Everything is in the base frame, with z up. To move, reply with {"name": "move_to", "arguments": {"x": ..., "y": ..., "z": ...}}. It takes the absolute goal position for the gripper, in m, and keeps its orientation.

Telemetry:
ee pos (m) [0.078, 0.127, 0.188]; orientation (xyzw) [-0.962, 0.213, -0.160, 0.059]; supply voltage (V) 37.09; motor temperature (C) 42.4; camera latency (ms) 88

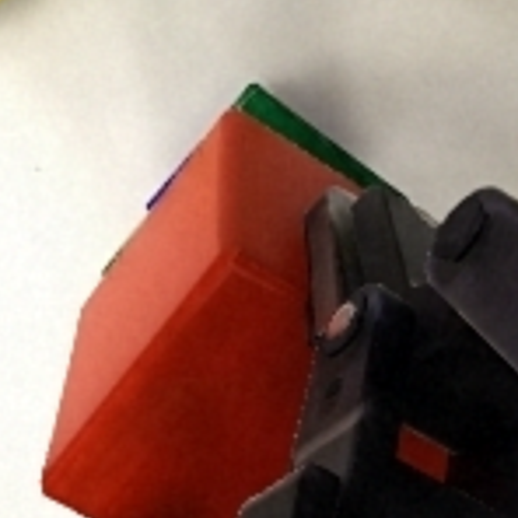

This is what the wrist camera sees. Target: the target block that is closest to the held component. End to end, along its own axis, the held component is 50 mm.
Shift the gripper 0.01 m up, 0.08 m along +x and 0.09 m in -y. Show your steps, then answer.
Now at [0.078, 0.127, 0.188]
Move by [0.080, -0.090, 0.010]
x: 0.078 + 0.080 = 0.158
y: 0.127 - 0.090 = 0.037
z: 0.188 + 0.010 = 0.198
Answer: {"name": "move_to", "arguments": {"x": 0.158, "y": 0.037, "z": 0.198}}
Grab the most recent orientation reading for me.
[-0.962, 0.213, -0.160, 0.059]
